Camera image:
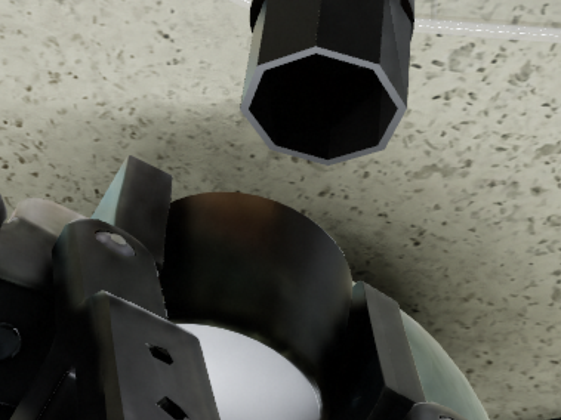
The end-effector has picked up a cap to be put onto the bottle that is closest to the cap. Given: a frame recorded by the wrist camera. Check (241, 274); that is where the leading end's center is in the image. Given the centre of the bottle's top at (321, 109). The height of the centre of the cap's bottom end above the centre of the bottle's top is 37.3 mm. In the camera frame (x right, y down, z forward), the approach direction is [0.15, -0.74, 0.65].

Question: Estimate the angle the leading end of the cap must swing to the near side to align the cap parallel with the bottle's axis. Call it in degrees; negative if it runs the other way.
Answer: 7

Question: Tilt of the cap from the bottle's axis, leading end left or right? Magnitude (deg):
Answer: right, 5°

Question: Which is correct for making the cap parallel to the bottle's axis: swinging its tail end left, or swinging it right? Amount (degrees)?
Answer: right, 5°

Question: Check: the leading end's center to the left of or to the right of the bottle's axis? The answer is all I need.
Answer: left

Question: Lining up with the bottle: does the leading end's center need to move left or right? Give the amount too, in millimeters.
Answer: right, 9.2 mm
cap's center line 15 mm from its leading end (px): (220, 347)
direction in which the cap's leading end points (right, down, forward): [0.23, -0.64, 0.73]
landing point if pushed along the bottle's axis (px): (268, 101)
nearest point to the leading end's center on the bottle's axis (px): (301, 283)
